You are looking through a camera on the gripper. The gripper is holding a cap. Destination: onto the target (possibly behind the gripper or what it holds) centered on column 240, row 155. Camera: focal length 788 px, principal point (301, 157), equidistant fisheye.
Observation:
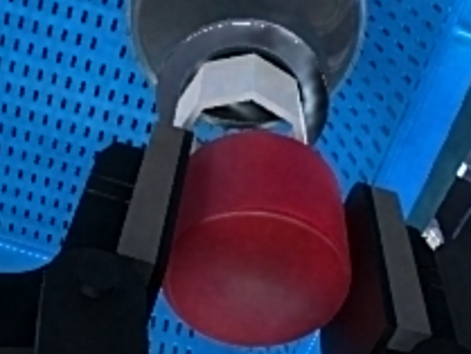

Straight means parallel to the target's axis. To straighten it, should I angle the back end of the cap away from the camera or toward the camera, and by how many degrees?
Toward the camera, 4 degrees

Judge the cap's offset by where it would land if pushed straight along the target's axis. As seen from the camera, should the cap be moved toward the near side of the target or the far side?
near

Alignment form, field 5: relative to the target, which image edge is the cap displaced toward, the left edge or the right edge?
Right edge

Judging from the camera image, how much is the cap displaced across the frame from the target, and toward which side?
2.8 mm toward the right
